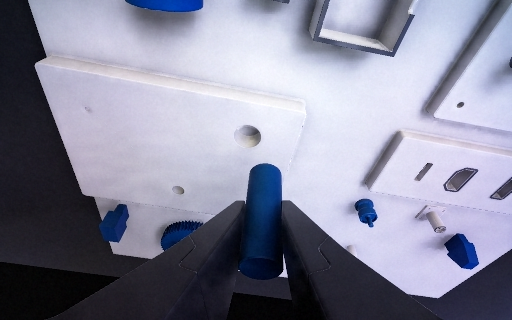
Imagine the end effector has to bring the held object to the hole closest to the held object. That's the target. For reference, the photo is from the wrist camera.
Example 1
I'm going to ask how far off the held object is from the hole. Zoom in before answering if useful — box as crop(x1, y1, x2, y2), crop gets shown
crop(160, 100, 360, 300)
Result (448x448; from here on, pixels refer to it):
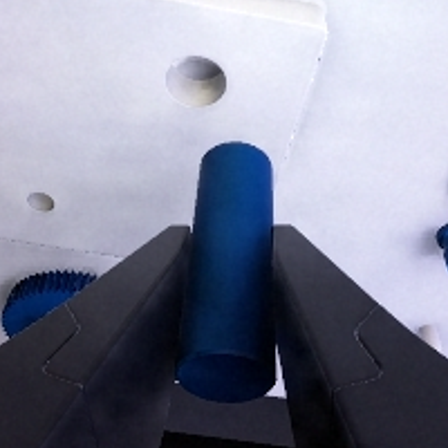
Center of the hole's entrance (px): [195, 82]
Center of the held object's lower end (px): [236, 167]
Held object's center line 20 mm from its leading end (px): [232, 236]
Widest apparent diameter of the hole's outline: 61 px
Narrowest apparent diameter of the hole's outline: 50 px
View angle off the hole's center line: 34°
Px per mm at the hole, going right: 3.6
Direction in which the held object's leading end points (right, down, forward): [0.06, -0.63, 0.77]
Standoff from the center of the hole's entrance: 3.68 cm
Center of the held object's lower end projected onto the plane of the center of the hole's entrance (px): [239, 76]
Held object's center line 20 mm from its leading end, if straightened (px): [233, 237]

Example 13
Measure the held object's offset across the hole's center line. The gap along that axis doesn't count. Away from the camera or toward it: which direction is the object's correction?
Away from the camera.

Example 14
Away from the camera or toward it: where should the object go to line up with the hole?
Away from it

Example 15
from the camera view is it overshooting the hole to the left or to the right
to the right

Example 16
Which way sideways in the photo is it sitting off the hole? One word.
right
